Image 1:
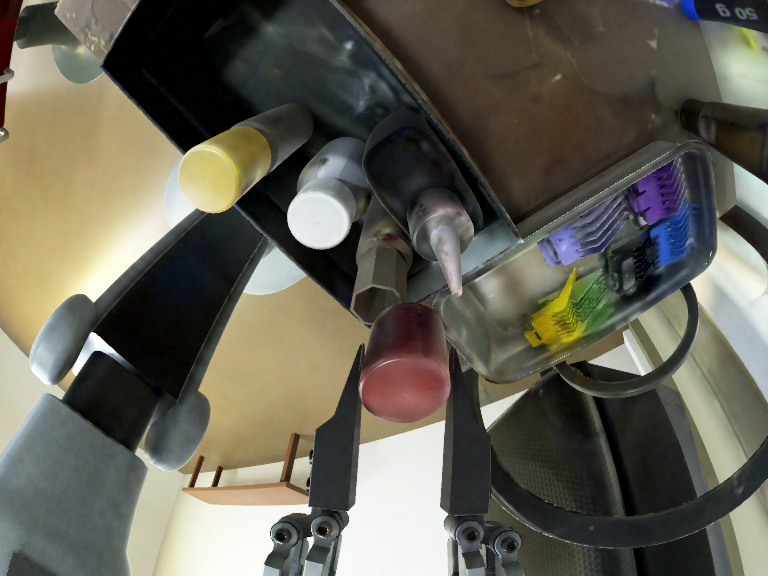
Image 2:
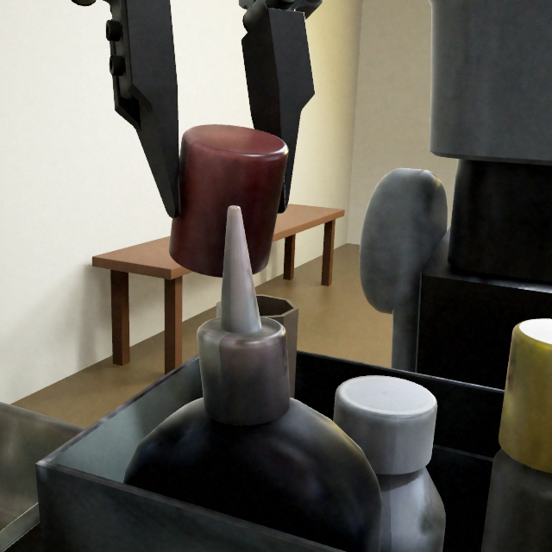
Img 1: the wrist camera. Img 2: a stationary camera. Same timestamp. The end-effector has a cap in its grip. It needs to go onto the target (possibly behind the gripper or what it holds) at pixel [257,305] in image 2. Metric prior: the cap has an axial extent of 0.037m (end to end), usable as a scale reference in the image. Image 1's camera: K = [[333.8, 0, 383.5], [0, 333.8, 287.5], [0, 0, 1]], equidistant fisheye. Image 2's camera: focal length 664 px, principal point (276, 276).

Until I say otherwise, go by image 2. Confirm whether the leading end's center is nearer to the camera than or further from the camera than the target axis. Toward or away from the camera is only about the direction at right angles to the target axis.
Nearer
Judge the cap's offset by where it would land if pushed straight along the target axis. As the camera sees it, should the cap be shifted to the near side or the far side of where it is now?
the far side
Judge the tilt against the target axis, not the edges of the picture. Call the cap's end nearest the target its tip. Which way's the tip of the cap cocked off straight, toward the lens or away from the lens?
Away
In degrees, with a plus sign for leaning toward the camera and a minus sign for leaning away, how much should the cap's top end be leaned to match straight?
-12°
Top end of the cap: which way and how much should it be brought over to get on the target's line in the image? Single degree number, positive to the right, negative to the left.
-6°
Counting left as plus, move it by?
-12.4 mm
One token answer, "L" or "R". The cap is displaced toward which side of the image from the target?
L
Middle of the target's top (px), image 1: (377, 306)
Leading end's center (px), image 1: (407, 335)
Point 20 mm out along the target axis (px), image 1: (374, 338)
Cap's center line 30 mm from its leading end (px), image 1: (407, 380)
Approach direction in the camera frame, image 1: [0.06, -0.61, 0.79]
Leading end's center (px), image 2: (219, 254)
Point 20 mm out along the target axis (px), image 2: (259, 244)
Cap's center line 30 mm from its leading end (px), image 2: (231, 160)
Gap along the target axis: 17.7 mm
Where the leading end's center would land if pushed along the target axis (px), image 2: (218, 310)
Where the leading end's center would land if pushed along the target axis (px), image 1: (407, 307)
